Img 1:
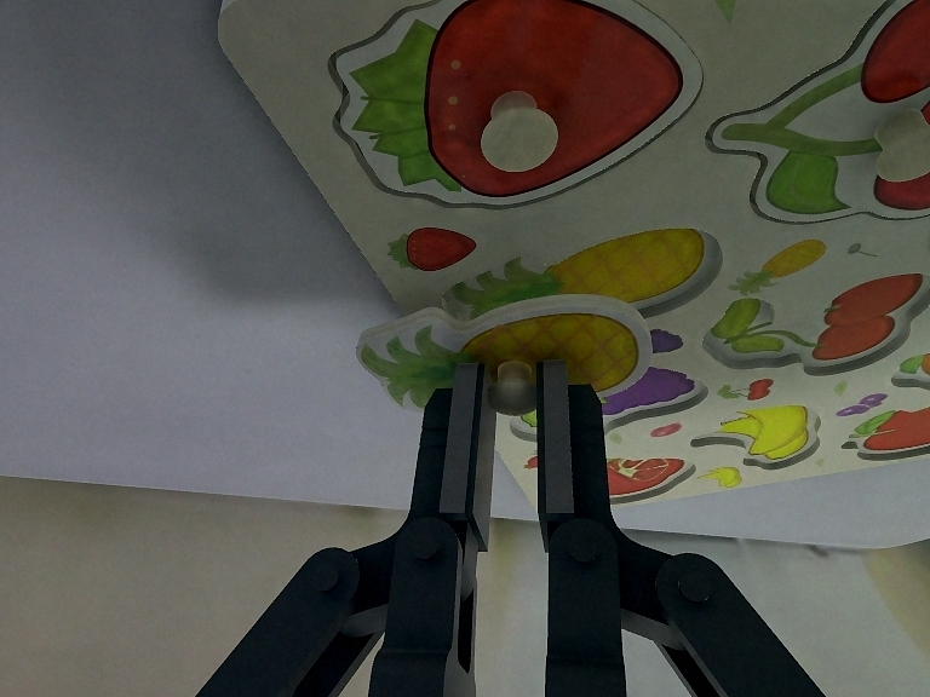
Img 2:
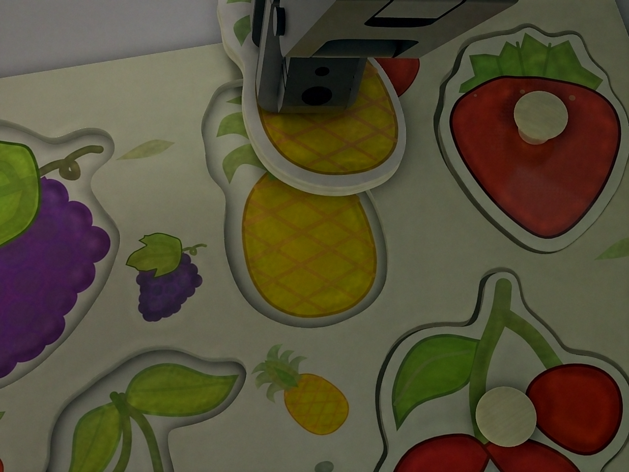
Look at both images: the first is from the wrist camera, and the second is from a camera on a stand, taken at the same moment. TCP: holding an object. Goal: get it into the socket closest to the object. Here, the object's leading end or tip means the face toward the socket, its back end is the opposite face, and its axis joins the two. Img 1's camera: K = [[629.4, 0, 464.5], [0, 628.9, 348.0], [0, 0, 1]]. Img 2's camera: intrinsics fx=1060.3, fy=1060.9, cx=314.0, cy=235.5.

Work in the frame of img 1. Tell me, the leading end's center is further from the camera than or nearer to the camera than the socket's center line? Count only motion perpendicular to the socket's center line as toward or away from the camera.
nearer
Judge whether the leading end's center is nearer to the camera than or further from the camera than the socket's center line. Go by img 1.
nearer
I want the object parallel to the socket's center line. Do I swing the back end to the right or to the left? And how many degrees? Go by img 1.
right, 7°
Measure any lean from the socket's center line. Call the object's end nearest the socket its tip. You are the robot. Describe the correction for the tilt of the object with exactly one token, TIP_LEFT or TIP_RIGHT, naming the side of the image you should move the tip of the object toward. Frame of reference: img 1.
TIP_LEFT
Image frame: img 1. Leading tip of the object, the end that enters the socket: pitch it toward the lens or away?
Toward the lens
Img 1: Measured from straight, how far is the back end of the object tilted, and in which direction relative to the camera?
8°, toward the camera
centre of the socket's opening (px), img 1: [581, 293]
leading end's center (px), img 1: [503, 352]
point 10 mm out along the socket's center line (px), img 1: [588, 325]
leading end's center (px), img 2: [313, 76]
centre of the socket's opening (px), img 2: [294, 192]
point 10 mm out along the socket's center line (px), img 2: [294, 173]
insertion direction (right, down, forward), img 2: [-0.03, 0.40, 0.92]
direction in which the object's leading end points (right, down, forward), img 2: [-0.16, 0.52, 0.84]
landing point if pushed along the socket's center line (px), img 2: [311, 114]
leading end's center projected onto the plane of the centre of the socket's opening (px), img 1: [496, 292]
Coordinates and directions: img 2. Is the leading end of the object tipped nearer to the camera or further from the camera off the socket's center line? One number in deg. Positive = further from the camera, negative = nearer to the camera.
-8
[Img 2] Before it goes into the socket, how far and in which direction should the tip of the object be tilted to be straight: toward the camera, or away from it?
8° away from the camera
